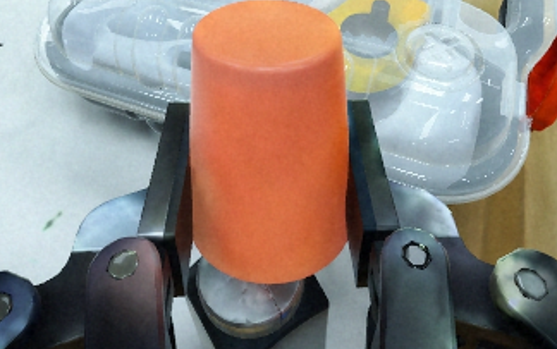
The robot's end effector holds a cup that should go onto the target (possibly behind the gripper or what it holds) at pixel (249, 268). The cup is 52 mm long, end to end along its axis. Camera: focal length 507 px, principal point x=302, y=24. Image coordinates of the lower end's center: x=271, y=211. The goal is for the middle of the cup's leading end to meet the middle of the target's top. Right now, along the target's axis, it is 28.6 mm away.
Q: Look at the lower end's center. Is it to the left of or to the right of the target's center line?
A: Right
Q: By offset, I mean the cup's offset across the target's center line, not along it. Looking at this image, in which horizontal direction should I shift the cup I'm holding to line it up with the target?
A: To the left.
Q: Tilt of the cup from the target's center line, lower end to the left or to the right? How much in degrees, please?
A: 2.6 degrees left
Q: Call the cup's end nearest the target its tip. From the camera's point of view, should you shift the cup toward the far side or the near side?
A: The near side
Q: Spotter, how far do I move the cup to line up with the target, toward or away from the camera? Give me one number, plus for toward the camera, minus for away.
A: +1.0 mm
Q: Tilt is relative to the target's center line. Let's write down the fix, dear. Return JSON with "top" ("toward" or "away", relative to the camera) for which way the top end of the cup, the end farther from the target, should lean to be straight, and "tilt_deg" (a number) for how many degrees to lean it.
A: {"top": "toward", "tilt_deg": 13.8}
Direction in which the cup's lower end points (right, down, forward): [-0.01, 0.88, 0.47]
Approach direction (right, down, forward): [-0.01, 0.74, 0.67]
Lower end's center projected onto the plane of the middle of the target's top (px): x=274, y=261
